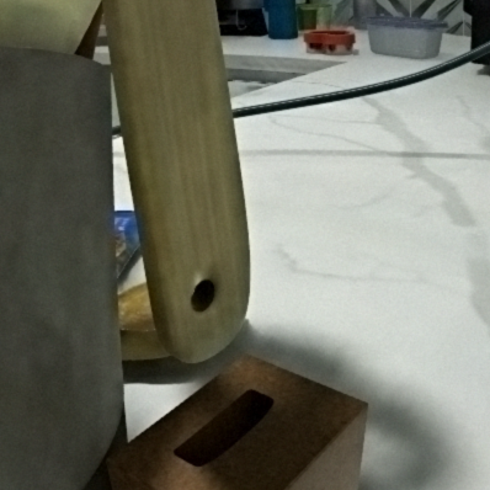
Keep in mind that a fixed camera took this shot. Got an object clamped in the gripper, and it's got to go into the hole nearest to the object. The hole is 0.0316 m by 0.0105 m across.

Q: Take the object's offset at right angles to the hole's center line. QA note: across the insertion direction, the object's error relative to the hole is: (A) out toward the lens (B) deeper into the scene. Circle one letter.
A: B
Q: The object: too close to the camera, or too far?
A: Too far
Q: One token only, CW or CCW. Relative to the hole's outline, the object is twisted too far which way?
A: CW
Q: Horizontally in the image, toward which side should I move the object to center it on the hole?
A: The right.
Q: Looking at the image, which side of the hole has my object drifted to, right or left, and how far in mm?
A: Left, 2.8 mm
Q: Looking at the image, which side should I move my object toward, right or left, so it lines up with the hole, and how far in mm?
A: Right, 2.8 mm
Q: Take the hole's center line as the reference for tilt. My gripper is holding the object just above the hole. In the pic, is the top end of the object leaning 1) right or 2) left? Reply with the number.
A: 2
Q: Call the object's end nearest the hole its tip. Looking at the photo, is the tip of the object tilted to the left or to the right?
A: To the right.
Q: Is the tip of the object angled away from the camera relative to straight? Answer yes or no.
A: yes
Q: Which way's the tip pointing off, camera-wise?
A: Away from the camera.
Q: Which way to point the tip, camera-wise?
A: Toward the camera.
